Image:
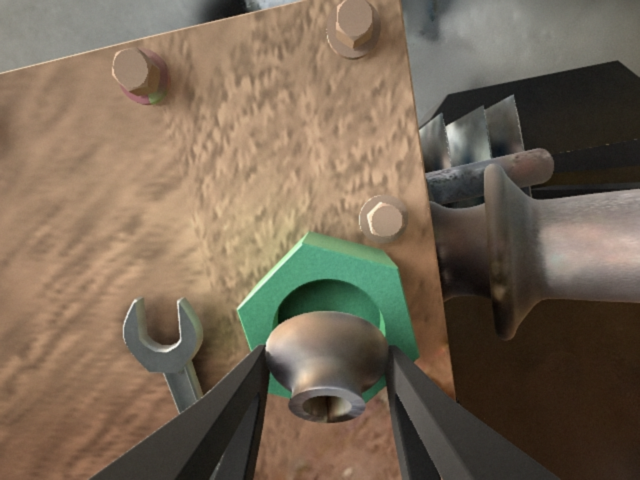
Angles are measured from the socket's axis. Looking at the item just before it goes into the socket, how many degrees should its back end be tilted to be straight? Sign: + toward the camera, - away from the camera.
+28°
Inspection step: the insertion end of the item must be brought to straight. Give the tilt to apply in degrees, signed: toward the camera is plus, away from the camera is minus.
-28°
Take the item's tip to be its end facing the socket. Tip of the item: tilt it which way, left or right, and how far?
2° to the right
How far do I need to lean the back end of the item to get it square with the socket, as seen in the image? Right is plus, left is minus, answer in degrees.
-2°
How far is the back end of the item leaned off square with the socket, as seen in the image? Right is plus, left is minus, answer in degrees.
2°
